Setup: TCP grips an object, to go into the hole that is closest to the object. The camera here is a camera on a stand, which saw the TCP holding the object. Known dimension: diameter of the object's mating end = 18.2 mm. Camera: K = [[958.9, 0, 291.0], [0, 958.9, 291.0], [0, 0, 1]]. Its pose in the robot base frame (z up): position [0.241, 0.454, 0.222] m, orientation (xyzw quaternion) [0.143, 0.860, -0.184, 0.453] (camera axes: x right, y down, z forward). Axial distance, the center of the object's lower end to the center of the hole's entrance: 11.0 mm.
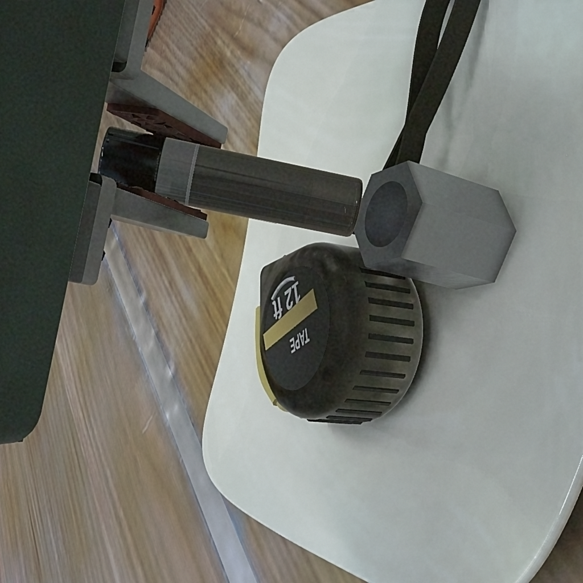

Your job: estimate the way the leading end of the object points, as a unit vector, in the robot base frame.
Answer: [-0.40, 0.21, -0.89]
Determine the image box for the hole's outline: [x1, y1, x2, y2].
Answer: [364, 181, 407, 247]
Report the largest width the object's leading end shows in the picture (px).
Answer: 60 px
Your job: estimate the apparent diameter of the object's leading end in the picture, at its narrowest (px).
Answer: 8 px
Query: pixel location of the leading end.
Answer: (356, 208)
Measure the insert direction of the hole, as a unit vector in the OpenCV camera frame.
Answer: [0.83, 0.19, 0.52]
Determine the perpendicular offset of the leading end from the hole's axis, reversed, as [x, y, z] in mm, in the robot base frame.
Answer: [-0.5, -0.7, 0.0]
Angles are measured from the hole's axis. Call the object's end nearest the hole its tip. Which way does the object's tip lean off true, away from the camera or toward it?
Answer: Toward
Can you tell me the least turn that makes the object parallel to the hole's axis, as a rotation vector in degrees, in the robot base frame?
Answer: [-13, -24, 0]
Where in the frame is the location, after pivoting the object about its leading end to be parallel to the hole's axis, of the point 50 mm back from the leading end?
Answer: (212, 166)
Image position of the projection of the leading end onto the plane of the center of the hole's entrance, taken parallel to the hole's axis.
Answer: (384, 216)
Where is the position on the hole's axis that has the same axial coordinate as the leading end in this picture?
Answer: (357, 205)
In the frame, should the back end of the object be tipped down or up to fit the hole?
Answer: up
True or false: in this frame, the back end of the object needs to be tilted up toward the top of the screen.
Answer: True
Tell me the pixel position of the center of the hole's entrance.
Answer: (385, 214)
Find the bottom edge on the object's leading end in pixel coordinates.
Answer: (350, 237)
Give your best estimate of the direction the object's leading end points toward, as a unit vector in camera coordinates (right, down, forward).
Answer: [0.98, 0.19, 0.08]
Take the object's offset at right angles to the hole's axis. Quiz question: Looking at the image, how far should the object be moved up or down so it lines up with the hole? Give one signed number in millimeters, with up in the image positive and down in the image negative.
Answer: +1 mm
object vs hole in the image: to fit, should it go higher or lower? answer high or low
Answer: high
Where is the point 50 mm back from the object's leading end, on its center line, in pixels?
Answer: (193, 175)
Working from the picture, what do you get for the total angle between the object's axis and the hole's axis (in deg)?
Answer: 27°
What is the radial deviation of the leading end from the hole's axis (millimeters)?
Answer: 1 mm
